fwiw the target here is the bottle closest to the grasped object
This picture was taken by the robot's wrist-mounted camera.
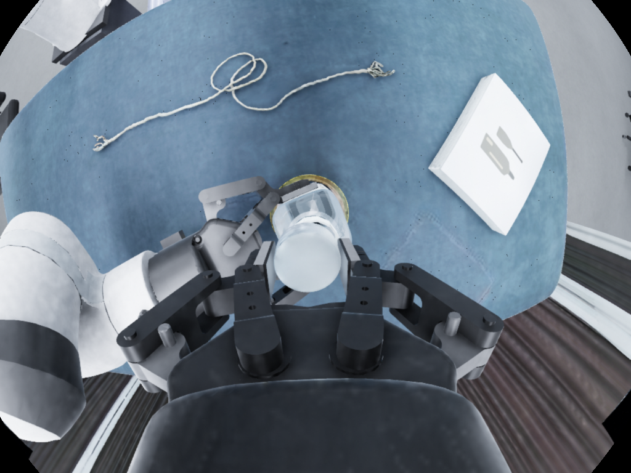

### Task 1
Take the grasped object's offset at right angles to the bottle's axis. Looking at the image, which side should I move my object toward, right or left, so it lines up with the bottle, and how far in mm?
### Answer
Right, 4.7 mm
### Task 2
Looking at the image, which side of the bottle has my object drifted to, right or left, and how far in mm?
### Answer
Left, 4.7 mm
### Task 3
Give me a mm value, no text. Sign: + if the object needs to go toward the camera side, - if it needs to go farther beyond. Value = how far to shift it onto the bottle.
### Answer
3.3
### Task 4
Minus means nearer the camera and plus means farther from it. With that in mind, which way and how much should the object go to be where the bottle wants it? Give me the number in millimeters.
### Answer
-3.3 mm
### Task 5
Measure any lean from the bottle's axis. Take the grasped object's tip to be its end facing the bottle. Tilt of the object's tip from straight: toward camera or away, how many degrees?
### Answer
Toward, 5°
